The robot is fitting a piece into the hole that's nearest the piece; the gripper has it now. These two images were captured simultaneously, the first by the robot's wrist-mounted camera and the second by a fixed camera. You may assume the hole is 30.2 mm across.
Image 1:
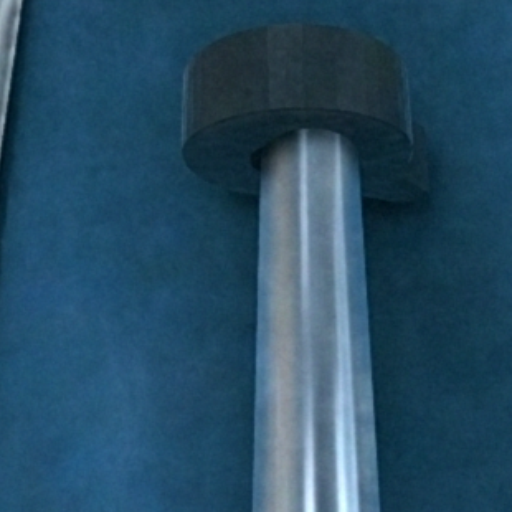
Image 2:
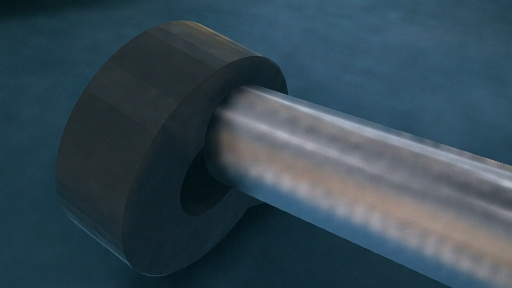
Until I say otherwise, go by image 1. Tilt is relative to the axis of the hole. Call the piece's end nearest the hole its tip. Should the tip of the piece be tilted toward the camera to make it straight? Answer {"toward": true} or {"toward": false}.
{"toward": true}
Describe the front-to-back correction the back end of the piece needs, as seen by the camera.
Leaning away from the camera
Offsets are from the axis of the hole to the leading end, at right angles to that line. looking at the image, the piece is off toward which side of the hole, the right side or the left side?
the right side
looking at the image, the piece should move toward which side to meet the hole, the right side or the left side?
the left side
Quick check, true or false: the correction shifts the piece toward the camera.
False
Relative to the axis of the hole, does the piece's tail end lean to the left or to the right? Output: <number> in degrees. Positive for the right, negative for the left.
-1
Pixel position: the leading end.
(309, 157)
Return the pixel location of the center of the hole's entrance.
(297, 160)
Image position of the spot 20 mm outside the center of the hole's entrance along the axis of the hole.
(299, 221)
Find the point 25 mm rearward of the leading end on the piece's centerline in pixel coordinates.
(311, 232)
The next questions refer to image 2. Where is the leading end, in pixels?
(239, 133)
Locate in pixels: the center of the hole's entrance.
(216, 171)
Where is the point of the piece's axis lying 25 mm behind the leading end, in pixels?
(314, 162)
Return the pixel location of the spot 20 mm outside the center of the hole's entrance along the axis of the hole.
(270, 205)
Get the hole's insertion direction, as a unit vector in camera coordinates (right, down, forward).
[-0.78, -0.46, 0.43]
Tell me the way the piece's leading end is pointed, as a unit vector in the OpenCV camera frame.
[-0.76, -0.30, 0.58]
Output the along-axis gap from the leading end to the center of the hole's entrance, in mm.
5.7
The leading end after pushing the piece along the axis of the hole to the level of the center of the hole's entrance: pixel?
(223, 124)
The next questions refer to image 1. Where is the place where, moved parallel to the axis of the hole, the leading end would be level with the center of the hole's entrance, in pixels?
(309, 138)
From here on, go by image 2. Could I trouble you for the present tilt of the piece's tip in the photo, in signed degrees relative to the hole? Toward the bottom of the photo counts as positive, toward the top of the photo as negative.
+7°
